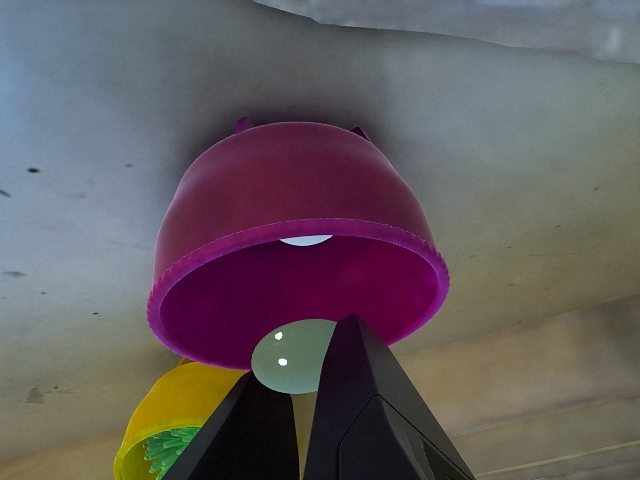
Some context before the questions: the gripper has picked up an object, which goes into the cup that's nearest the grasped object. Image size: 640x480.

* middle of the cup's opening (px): (302, 314)
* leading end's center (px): (302, 343)
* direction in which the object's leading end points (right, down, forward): [-0.19, -0.74, 0.65]
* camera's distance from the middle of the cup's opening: 12.7 cm
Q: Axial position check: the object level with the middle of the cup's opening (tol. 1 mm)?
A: no
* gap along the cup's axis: 0.006 m
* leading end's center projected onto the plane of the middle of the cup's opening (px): (298, 313)
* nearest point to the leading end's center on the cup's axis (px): (306, 344)
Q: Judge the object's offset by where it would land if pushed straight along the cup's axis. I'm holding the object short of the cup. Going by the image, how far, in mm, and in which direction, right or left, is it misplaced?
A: 1 mm, left
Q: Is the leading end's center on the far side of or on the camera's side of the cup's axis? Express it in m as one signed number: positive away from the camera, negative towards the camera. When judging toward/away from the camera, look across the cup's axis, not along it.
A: -0.001
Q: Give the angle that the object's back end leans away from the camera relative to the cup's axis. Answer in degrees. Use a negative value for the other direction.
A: -8
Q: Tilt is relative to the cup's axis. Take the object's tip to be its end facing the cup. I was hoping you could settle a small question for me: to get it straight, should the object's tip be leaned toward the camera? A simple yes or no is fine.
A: Yes
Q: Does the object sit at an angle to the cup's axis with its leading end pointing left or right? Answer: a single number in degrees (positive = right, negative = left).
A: -4
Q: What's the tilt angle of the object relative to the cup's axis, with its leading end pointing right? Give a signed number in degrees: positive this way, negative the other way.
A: -4
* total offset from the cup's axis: 0.001 m
